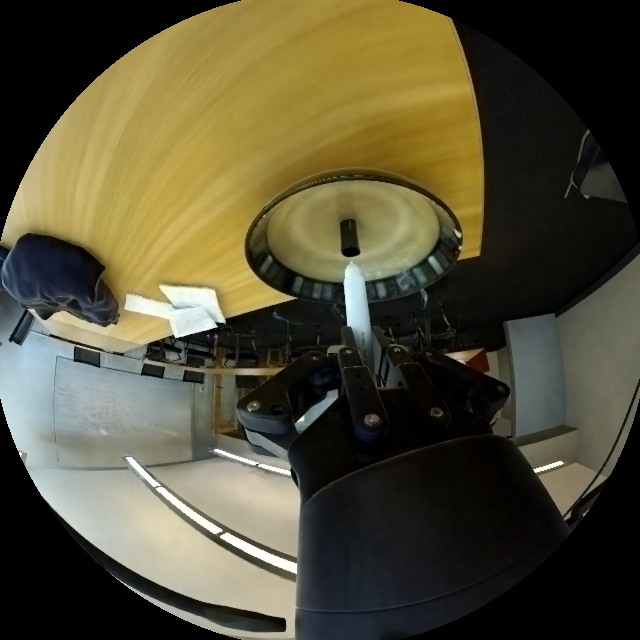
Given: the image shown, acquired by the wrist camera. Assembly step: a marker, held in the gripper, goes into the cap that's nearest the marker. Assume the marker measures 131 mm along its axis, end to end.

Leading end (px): x=351, y=261
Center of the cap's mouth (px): x=350, y=252
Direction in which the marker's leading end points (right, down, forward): [-0.01, -0.87, 0.49]
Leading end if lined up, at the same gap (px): x=351, y=259
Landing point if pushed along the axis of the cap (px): x=350, y=254

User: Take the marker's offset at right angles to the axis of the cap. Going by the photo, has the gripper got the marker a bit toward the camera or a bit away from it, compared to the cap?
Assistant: A bit away from the camera, 4.2 mm.

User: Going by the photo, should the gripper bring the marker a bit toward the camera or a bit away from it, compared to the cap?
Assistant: A bit toward the camera, 4.2 mm.

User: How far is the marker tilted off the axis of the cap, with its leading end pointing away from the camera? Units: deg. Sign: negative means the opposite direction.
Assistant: 12

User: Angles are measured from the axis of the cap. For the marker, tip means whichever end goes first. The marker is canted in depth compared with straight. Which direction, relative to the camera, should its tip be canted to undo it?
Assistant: Toward the camera

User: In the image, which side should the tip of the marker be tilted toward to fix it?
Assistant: Right

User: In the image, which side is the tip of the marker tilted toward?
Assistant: Left
